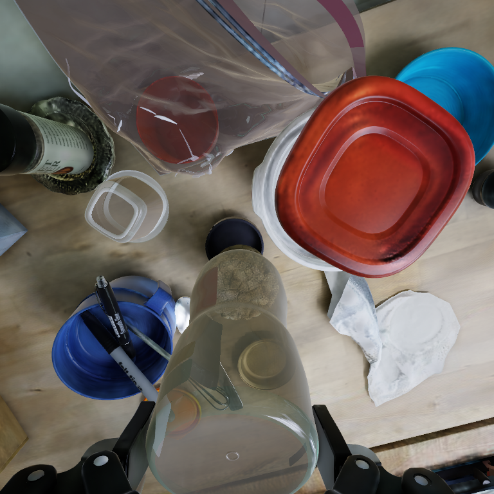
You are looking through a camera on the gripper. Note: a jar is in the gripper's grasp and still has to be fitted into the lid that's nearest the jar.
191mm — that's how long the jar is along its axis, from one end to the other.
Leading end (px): (240, 269)
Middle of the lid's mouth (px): (234, 247)
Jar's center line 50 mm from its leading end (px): (239, 295)
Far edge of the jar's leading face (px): (238, 292)
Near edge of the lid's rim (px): (236, 220)
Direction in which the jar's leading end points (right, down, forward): [0.00, -0.39, 0.92]
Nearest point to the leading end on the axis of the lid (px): (234, 251)
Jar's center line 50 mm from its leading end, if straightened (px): (239, 287)
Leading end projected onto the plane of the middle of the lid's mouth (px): (240, 264)
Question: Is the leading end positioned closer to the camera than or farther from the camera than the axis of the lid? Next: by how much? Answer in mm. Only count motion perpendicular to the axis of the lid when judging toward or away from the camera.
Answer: Farther, 19 mm
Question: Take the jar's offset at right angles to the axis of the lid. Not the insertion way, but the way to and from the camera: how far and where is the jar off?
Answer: 19 mm too far from the camera
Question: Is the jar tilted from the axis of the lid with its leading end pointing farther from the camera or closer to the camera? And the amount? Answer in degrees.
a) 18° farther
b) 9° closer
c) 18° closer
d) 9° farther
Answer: b
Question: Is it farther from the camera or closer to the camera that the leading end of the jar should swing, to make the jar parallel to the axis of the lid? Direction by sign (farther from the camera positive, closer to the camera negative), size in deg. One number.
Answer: +9
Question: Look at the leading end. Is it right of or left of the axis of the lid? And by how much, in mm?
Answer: Right, 8 mm
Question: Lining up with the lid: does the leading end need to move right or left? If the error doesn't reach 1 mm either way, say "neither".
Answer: Left
